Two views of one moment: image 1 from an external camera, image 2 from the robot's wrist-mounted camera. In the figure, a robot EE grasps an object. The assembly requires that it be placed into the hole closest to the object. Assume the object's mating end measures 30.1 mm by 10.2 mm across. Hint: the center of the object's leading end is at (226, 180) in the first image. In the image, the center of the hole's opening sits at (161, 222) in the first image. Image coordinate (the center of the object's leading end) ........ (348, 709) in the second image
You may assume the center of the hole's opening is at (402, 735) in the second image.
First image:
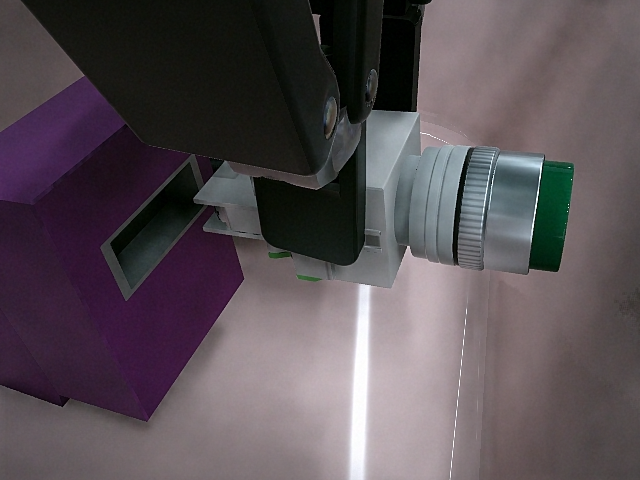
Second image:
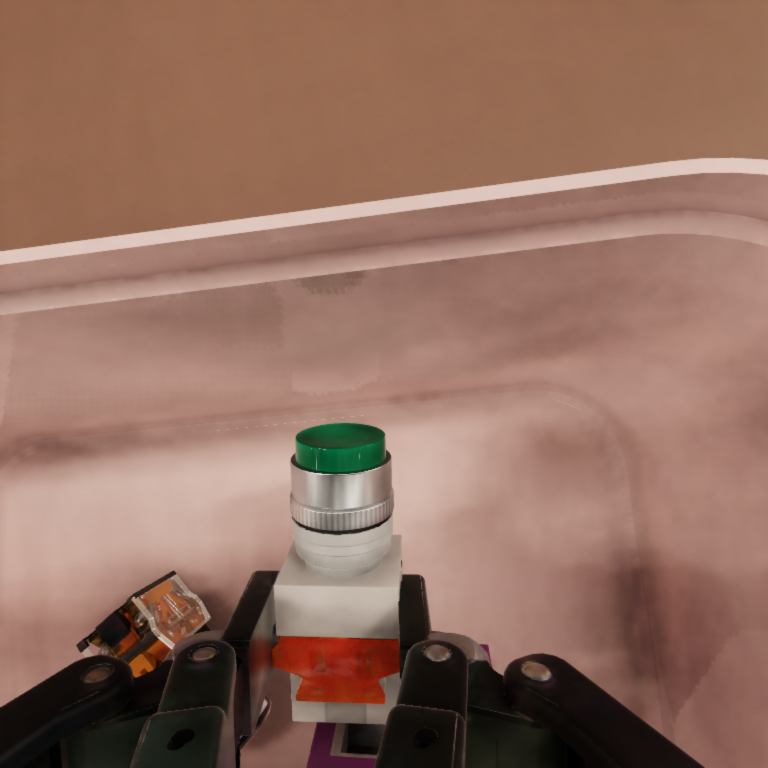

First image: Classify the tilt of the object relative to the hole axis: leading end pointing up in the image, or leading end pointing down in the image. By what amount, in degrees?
0 degrees
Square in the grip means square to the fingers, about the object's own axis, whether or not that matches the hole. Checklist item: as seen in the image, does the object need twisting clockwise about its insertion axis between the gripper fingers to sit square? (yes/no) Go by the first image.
No
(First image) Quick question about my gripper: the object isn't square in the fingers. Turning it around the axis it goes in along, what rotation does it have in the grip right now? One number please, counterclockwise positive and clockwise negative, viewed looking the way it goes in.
-3°
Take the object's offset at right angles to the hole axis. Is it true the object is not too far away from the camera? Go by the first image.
No
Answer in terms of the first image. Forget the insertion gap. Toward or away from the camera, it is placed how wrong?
Too far away from the camera
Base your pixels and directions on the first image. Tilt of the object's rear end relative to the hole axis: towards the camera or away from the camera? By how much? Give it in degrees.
away, 1 degree
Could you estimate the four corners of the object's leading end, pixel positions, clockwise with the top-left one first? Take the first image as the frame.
(247, 133), (255, 164), (203, 231), (192, 198)
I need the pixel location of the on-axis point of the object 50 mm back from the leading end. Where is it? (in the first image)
(416, 201)
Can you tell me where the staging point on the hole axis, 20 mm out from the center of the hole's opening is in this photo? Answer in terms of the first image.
(230, 233)
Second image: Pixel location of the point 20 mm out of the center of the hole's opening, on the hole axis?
(402, 676)
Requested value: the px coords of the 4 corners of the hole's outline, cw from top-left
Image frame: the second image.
(347, 712), (459, 719), (462, 760), (340, 752)
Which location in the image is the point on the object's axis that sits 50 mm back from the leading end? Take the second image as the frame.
(343, 549)
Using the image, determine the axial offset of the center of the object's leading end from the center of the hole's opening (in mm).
11 mm
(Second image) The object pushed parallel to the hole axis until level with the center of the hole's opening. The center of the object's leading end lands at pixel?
(348, 743)
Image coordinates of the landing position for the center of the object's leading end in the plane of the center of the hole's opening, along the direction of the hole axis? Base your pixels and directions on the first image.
(189, 176)
